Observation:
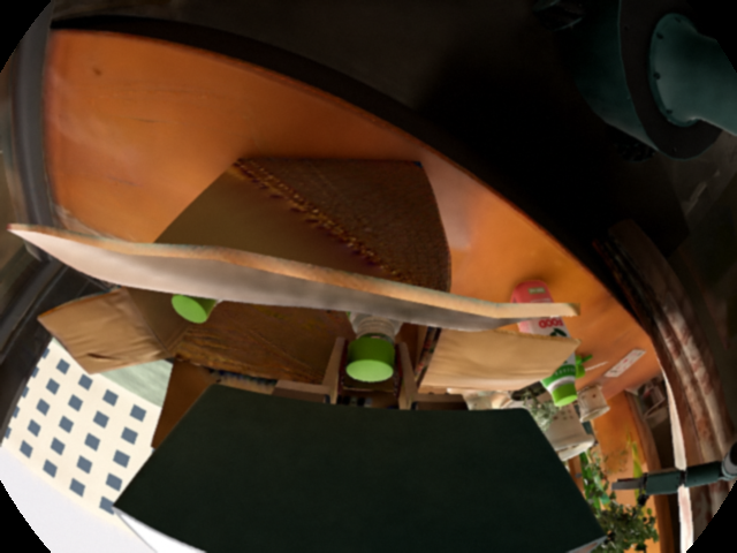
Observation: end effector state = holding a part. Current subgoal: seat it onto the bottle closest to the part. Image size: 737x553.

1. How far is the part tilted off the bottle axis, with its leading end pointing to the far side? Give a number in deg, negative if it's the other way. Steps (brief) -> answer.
If it were straight, the part would be seen about 57° from end-on
It's seen about 58° from end-on
Its back end leans 58 - 57 = 1° to the far side, so its leading end points to the near side
Answer: -1

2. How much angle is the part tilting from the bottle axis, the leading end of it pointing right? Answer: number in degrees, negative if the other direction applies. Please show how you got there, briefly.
Leading end at [370, 350]
10 mm back along its center line: [370, 363]
If it were straight, that would be at [370, 363]
The difference has a component of 0.1 px right
At about 1.55 px/mm, that's 0.1 / 1.55 = 0.1 mm
Its back end leans asin(0.1 / 10) = 1° that way, so its leading end points left
Answer: -1

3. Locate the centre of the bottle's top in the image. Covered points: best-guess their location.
[375, 343]

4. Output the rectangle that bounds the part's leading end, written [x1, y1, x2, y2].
[347, 337, 394, 362]

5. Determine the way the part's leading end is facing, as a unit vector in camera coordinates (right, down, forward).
[0.05, -0.68, 0.73]

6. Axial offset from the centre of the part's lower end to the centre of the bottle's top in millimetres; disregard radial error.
5.5 mm

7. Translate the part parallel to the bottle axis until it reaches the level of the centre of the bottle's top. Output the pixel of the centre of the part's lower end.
[371, 343]
